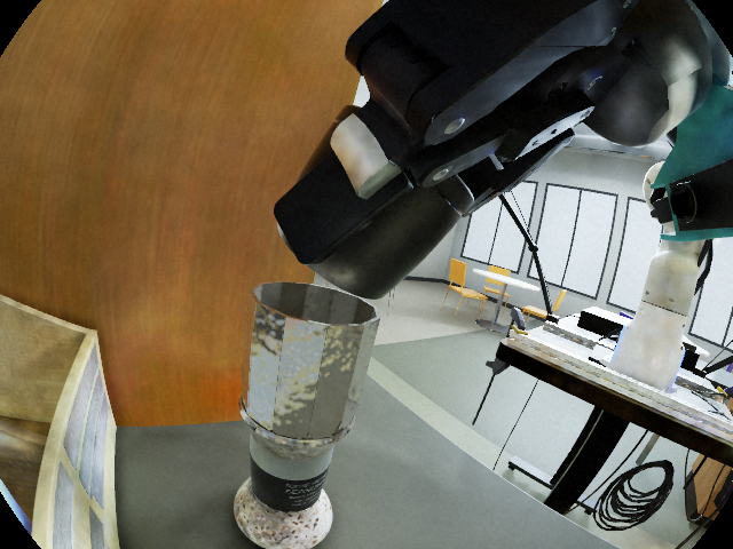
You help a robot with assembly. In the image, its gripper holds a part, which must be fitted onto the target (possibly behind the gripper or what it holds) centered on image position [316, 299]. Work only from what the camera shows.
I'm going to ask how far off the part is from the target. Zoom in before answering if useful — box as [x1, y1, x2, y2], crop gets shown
[190, 140, 470, 420]
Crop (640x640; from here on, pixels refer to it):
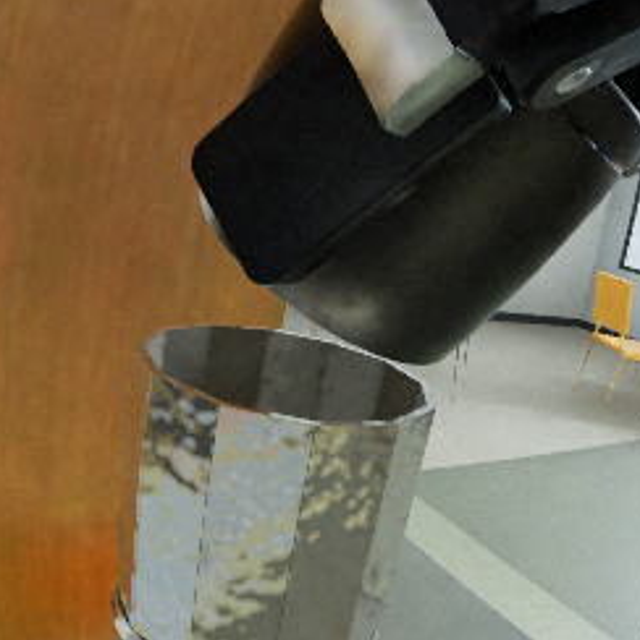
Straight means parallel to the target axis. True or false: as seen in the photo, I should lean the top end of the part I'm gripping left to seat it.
True
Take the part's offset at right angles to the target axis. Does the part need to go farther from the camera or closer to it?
Closer to the camera, by 8 mm.
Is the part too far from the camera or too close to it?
Too far from the camera, by 8 mm.
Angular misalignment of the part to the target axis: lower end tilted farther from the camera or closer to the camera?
farther
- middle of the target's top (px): x=288, y=365
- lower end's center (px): x=326, y=266
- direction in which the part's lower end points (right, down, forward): [-0.58, 0.76, 0.29]
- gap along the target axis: 16 mm
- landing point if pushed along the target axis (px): x=308, y=357
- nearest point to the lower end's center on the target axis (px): x=307, y=268
